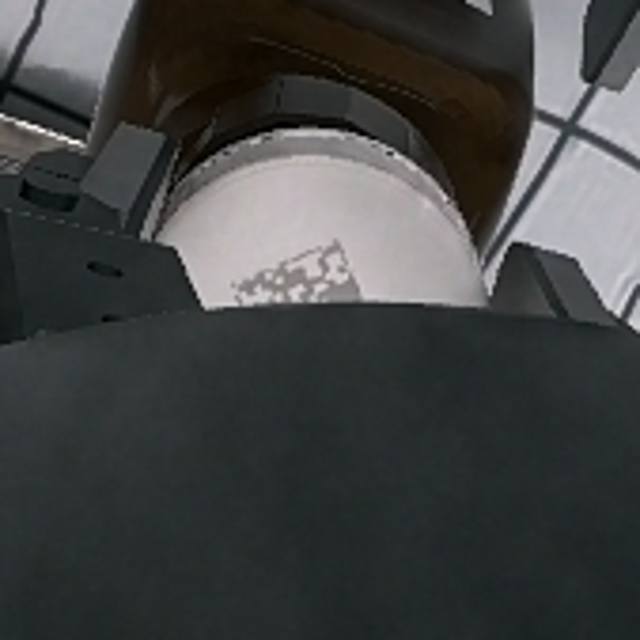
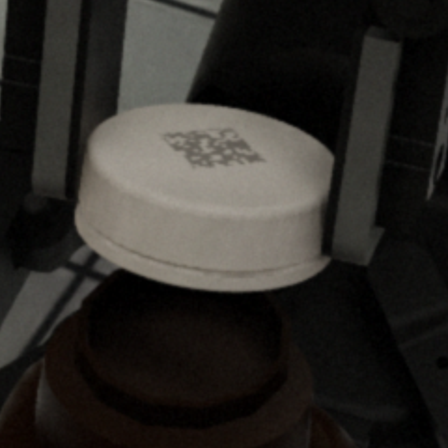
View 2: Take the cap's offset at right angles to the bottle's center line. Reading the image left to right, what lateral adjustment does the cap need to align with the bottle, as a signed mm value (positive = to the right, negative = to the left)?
-2.0 mm

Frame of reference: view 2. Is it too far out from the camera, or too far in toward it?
Too far out from the camera, 2.1 mm.

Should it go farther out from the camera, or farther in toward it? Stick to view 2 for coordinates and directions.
Farther in toward the camera, 2.1 mm.

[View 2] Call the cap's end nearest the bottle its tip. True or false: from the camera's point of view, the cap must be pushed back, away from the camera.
False

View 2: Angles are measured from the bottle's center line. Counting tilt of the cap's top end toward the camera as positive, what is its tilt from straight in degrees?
-17.1°

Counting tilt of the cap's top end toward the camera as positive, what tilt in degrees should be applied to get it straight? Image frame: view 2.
17.1°

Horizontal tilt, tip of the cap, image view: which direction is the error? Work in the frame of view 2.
Left

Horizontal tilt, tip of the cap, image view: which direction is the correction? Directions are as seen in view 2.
Right

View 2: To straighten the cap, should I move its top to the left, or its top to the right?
Top to the left
